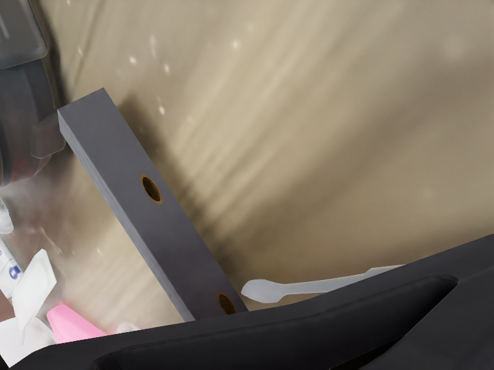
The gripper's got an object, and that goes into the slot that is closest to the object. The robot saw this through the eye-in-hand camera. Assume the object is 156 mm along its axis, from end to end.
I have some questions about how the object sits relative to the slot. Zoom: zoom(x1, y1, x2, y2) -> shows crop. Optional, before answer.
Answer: zoom(190, 220, 310, 340)
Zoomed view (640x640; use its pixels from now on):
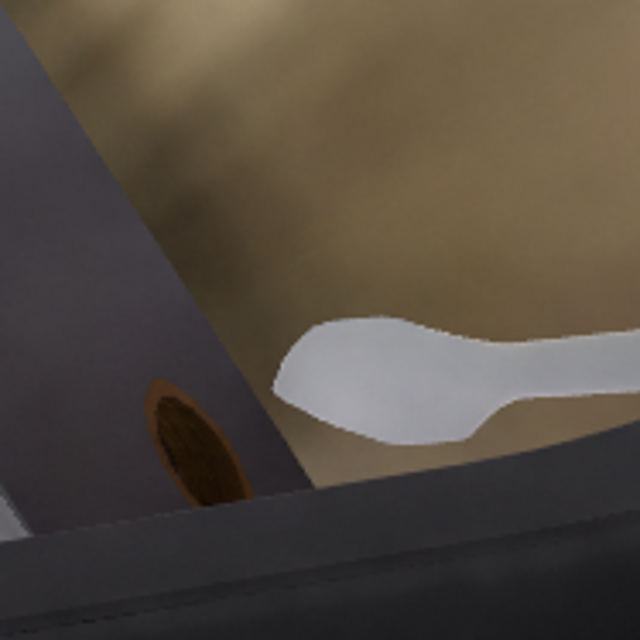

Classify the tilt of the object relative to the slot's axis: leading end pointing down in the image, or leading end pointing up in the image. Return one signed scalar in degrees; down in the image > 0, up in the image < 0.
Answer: 6

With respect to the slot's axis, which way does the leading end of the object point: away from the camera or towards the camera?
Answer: Towards

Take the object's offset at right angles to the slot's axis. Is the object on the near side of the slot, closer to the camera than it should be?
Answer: Yes

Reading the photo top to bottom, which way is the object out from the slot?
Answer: Toward the top

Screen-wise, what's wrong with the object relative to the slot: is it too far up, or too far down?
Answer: It's too far up on the screen.
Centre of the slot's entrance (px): (201, 461)
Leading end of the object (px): (275, 391)
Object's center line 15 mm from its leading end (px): (437, 376)
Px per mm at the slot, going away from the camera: 15.4
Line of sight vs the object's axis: 32 degrees
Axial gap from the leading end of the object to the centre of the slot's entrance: 2.29 cm
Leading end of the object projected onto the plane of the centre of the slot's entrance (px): (156, 379)
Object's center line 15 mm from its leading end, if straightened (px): (376, 400)
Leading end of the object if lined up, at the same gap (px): (327, 485)
